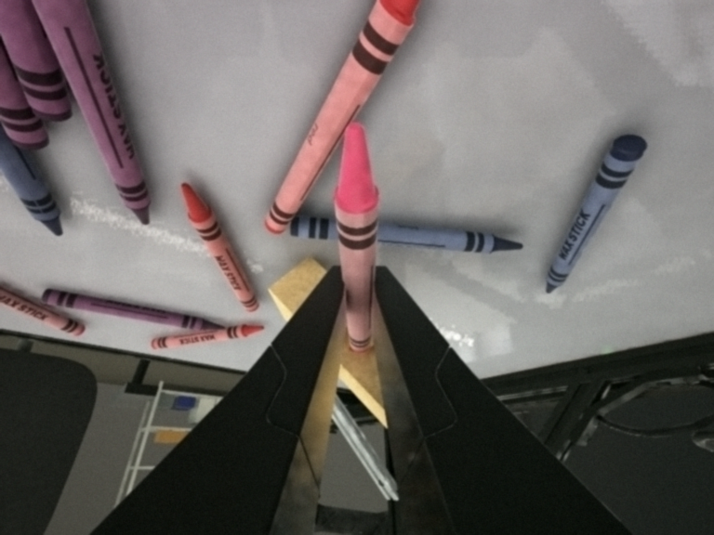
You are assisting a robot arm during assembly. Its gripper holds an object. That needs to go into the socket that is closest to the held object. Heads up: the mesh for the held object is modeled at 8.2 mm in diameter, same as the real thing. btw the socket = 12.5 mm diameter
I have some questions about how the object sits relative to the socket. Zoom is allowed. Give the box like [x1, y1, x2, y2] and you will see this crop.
[300, 300, 400, 400]
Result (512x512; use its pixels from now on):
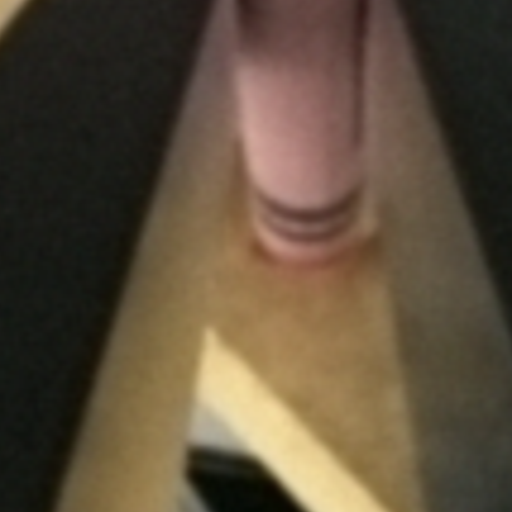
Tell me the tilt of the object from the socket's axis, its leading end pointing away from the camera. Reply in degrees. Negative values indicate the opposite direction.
-0.7
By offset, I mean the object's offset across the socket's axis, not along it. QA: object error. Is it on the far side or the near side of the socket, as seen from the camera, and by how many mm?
Near side, 3.0 mm
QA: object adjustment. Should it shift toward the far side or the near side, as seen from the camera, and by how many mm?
Far side, 3.0 mm
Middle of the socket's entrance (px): (303, 186)
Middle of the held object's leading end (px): (309, 219)
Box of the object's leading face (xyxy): [254, 168, 363, 272]
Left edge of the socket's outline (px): (219, 192)
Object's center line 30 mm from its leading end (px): (304, 50)
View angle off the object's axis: 19.3°
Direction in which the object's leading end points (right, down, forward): [0.02, 0.53, 0.85]
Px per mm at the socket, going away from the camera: 12.6
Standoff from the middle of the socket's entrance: 1.2 mm
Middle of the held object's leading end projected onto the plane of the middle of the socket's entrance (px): (309, 224)
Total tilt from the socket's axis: 1.0°
